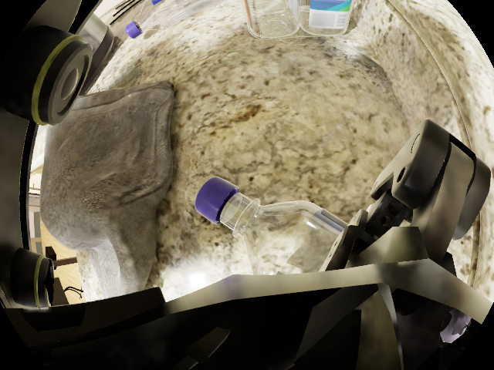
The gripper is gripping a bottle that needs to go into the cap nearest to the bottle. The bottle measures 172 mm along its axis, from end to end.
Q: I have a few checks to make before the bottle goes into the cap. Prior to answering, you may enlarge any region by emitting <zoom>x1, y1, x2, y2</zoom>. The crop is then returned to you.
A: <zoom>180, 140, 320, 280</zoom>
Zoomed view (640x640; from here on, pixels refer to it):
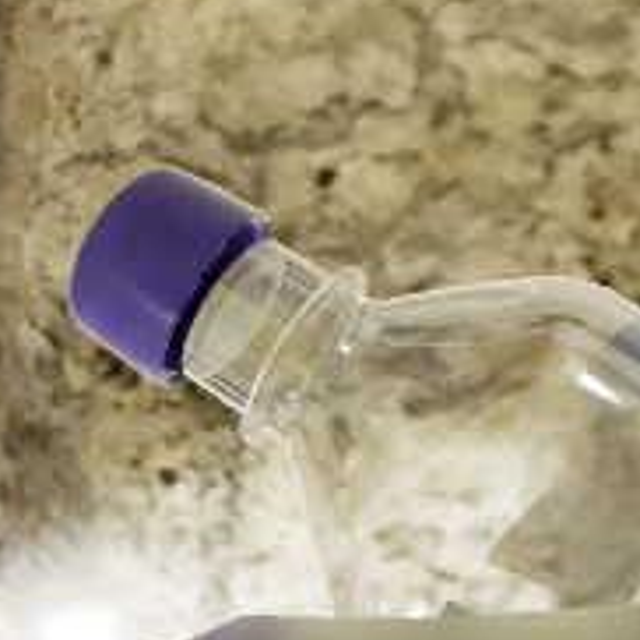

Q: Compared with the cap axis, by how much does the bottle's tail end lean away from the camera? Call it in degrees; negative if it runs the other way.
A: -7

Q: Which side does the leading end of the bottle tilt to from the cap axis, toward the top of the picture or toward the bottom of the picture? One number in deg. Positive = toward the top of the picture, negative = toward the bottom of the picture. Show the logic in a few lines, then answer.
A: Leading end at (232, 309)
50 mm back along its center line: (506, 482)
If it were straight, that would be at (509, 470)
The difference has a component of 11.9 px toward the bottom of the picture
At about 6.68 px/mm, that's 11.9 / 6.68 = 1.8 mm
Its tail end leans asin(1.8 / 50) = 2° that way, so its leading end points toward the top of the picture
So: +2

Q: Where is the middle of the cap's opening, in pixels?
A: (216, 301)

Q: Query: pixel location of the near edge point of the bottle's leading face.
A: (208, 294)

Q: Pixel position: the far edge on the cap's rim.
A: (233, 311)

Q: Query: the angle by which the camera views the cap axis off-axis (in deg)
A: 76°

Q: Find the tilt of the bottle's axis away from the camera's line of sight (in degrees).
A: 71°

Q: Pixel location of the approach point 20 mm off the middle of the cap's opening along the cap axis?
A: (326, 367)

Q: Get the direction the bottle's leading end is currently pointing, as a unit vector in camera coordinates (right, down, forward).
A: [-0.82, -0.48, 0.32]

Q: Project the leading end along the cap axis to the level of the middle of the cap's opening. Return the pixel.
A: (220, 301)
